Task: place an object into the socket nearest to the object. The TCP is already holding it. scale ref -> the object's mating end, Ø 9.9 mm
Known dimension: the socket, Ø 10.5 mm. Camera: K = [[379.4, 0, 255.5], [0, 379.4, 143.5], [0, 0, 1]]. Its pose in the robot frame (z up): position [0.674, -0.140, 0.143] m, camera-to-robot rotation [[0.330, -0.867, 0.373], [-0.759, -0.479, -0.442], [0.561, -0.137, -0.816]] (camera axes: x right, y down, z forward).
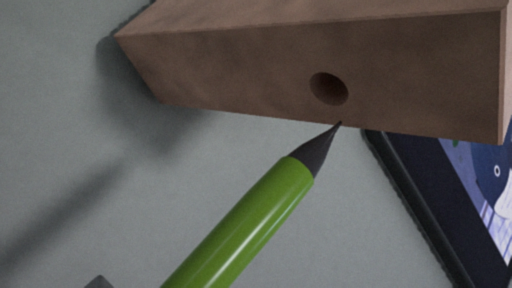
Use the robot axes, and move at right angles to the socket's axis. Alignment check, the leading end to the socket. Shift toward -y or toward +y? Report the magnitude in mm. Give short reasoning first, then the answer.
Move to the right ≈ -6.8 mm, along [-0.24, -0.84, 0.49]
Move further from the camera ≈ -2.8 mm, along [-0.13, -0.47, -0.87]
y: -6.8 × -0.84 + -2.8 × -0.47 = 7.0 mm
So: 7.0 mm +y

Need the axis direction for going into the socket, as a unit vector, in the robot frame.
[0.96, -0.27, 0.00]

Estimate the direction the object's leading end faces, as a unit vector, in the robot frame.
[0.92, -0.39, 0.05]

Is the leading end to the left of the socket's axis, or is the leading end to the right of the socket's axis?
Right

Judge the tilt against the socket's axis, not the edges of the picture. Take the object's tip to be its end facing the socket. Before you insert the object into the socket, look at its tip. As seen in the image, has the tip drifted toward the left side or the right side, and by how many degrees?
The right side, 8 degrees

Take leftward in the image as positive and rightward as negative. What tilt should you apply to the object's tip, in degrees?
8°

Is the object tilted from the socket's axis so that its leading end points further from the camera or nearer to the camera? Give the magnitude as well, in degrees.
1° further

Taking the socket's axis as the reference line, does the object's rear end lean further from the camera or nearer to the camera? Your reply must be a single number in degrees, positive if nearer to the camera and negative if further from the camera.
1

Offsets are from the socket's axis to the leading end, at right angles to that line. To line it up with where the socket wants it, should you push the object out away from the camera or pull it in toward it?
Pull in

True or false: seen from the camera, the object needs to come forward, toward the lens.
True

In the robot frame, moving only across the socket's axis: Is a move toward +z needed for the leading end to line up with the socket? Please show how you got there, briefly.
Move to the right ≈ -6.8 mm, along [-0.24, -0.84, 0.49]
Move further from the camera ≈ -2.8 mm, along [-0.13, -0.47, -0.87]
z: -6.8 × 0.49 + -2.8 × -0.87 = -0.9 mm
So: No

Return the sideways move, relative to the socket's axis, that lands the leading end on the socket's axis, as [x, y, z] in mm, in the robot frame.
[2.0, 7.0, -1.0]

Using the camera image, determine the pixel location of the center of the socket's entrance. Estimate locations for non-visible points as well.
[328, 89]

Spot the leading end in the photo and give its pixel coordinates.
[340, 122]

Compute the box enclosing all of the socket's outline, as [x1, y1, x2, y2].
[309, 72, 348, 105]

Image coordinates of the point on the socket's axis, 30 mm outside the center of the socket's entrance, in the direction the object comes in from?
[266, 180]

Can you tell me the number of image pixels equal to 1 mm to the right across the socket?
4.1

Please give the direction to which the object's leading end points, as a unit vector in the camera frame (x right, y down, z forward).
[0.63, -0.62, 0.48]

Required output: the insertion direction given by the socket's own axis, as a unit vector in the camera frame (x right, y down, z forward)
[0.52, -0.70, 0.48]

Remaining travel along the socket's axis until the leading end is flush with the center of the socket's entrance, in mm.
4.4 mm

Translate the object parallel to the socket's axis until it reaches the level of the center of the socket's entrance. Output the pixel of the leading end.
[347, 110]

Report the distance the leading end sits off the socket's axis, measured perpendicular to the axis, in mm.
7.4
